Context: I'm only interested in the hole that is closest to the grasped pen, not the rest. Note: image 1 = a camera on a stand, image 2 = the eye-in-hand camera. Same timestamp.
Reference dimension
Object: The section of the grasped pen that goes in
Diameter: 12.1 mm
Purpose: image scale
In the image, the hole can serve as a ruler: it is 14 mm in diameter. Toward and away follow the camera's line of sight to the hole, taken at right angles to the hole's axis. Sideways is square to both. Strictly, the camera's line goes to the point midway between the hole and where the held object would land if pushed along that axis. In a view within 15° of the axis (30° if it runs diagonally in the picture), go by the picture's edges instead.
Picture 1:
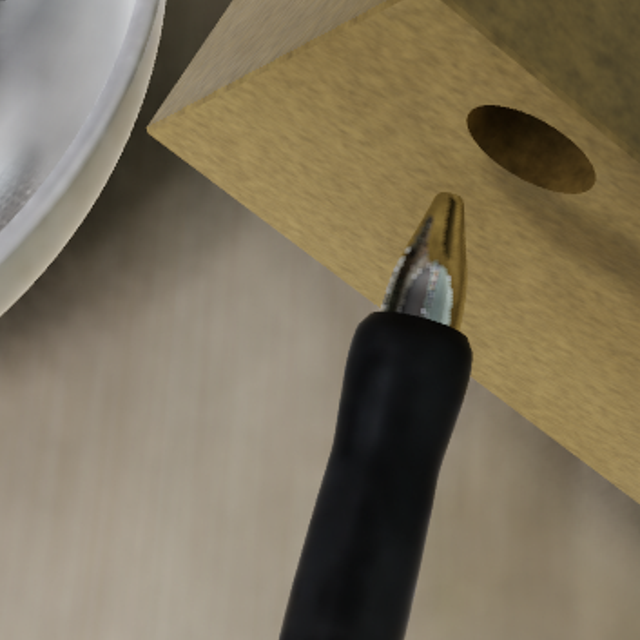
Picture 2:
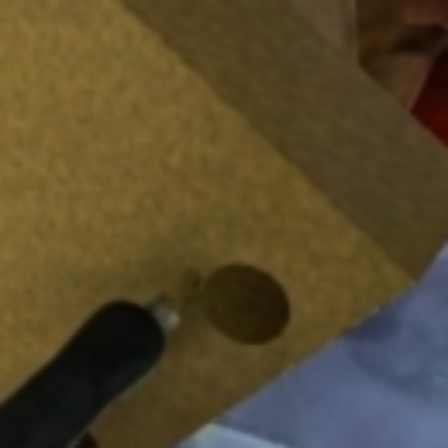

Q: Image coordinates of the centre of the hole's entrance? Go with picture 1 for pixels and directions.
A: x=530, y=150
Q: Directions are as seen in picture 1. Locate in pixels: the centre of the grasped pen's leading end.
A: x=450, y=196
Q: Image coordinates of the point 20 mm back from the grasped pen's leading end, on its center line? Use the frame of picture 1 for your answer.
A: x=403, y=387
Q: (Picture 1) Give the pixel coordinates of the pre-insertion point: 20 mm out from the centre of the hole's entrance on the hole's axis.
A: x=434, y=318
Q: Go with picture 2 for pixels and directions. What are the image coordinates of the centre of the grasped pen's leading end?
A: x=194, y=272
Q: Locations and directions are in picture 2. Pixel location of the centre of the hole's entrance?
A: x=244, y=304
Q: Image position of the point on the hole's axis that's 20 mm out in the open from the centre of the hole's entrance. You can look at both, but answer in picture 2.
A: x=184, y=366
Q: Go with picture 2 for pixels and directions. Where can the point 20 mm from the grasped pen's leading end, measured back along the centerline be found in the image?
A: x=111, y=352
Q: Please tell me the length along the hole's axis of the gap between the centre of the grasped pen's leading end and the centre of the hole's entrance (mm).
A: 5.3
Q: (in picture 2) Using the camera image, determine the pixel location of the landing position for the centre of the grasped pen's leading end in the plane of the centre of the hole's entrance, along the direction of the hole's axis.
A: x=209, y=258
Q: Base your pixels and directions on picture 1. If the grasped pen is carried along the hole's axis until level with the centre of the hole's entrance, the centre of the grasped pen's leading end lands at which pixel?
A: x=474, y=155
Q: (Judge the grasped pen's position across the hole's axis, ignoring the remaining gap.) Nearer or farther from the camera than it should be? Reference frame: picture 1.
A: farther
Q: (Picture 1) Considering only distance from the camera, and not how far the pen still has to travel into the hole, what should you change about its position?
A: Move it closer to the camera
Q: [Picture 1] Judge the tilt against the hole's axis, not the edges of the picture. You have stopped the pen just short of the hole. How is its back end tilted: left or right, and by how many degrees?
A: Right, 16°
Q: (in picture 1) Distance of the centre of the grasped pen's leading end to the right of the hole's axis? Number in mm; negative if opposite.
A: -4.6
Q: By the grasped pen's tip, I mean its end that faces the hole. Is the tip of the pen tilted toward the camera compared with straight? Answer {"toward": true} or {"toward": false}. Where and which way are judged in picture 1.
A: {"toward": true}
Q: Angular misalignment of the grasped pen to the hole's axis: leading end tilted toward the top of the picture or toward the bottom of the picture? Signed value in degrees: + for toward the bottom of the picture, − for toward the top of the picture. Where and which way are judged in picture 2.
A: 0
